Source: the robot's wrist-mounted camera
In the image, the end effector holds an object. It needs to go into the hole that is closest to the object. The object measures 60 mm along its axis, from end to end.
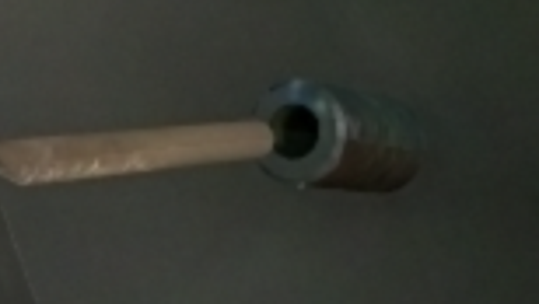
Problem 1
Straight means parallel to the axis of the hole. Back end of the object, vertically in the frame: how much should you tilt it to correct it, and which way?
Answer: 5.4°, up

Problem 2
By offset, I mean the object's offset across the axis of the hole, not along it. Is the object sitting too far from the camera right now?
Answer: Yes

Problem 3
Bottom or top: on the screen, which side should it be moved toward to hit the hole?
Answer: top

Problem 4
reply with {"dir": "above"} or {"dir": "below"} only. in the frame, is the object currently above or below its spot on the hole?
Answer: {"dir": "below"}
